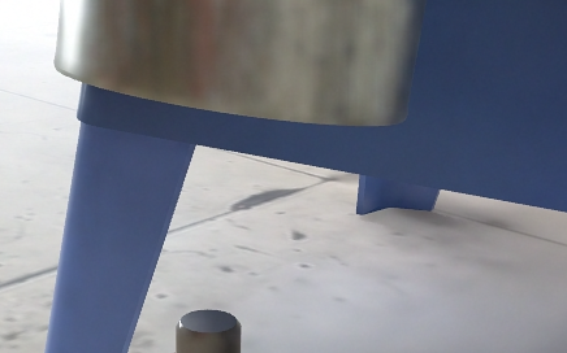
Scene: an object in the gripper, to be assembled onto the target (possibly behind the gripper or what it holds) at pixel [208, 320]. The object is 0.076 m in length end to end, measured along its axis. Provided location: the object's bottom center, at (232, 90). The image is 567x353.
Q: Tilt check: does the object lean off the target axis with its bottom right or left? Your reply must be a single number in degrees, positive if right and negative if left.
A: -6.8
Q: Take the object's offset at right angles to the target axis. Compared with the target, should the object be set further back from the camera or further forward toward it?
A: Further forward
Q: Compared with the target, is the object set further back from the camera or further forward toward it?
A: Further back
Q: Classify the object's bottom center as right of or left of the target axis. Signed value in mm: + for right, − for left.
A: 3.7
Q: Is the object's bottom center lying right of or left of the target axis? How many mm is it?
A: right, 3.7 mm
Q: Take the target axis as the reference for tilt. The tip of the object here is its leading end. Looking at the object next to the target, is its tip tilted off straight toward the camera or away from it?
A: Its tip is tilted off toward the camera.
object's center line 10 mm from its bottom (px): (240, 30)
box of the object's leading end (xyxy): [53, 60, 406, 126]
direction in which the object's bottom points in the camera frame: [-0.15, 0.94, 0.30]
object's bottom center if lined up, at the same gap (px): (210, 99)
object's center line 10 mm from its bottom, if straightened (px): (233, 30)
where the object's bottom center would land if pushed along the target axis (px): (229, 304)
